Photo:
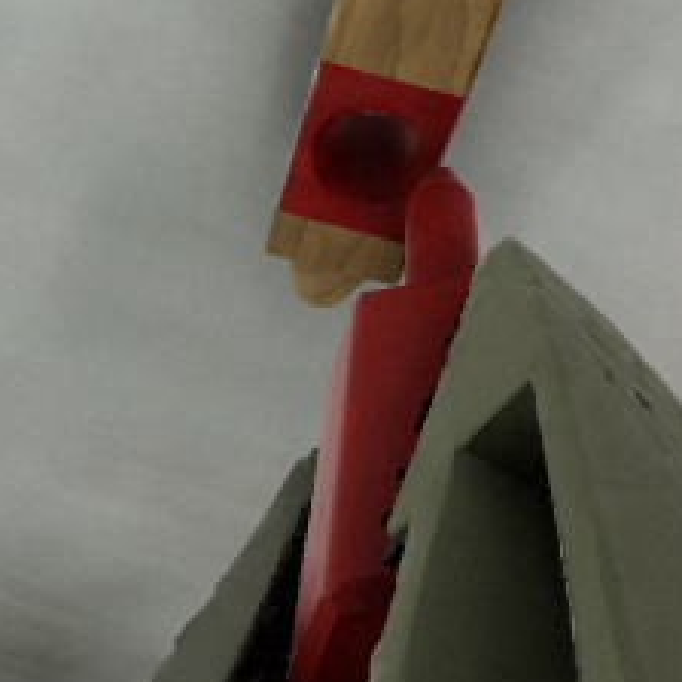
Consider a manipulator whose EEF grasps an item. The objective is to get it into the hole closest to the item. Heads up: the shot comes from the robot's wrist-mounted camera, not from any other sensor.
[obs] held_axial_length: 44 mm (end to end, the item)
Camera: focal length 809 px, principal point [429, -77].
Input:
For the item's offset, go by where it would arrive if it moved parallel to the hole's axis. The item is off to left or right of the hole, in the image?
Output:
Right
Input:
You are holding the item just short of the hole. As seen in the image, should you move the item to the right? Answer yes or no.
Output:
No
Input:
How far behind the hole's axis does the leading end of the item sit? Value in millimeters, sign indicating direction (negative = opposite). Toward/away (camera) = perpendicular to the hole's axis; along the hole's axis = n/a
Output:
1
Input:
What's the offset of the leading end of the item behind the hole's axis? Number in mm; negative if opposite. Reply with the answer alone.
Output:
1
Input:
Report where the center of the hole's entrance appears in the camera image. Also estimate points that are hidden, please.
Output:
[368, 157]
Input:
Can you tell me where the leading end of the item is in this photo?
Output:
[441, 177]
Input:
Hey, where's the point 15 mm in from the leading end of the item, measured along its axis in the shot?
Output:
[442, 286]
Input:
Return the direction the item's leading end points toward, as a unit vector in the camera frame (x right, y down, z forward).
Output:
[0.00, -0.35, 0.94]
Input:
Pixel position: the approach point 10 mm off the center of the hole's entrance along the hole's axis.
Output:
[357, 223]
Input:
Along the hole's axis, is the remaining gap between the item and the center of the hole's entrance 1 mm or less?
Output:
Yes
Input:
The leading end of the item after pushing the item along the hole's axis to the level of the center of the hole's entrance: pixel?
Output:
[441, 174]
